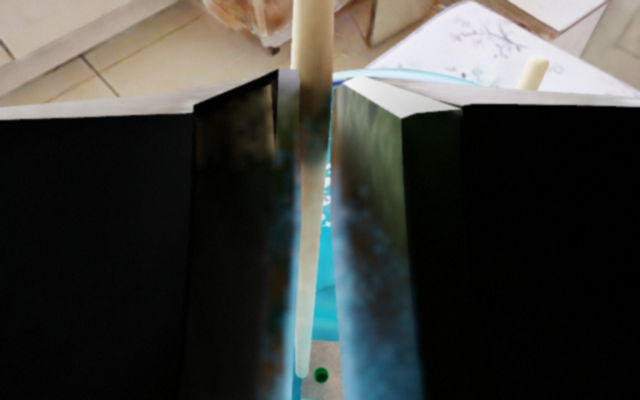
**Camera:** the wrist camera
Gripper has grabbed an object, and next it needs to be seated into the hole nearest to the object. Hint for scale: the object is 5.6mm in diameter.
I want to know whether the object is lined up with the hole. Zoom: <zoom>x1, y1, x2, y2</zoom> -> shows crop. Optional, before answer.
<zoom>260, 300, 360, 400</zoom>
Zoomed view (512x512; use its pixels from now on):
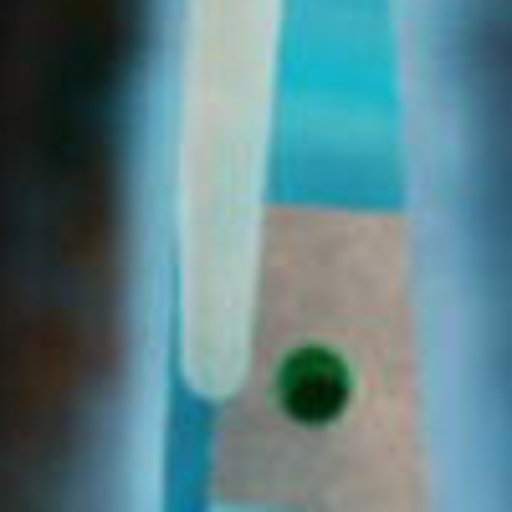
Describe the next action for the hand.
Swing the object's tail end 4° left, pivoting on its bottom. Move the object 7.6 mm right and 3.7 mm up in the image. Then guide it straight in.
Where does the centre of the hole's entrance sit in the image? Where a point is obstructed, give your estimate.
(313, 384)
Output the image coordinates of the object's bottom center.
(215, 369)
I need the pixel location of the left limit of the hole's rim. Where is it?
(277, 385)
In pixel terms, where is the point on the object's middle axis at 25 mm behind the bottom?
(217, 302)
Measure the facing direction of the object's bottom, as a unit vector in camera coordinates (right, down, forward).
[-0.04, 0.52, 0.85]
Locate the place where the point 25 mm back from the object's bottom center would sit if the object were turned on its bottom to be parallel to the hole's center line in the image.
(193, 308)
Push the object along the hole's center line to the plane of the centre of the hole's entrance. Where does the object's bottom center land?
(235, 425)
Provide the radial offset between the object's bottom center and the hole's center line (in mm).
8.4 mm
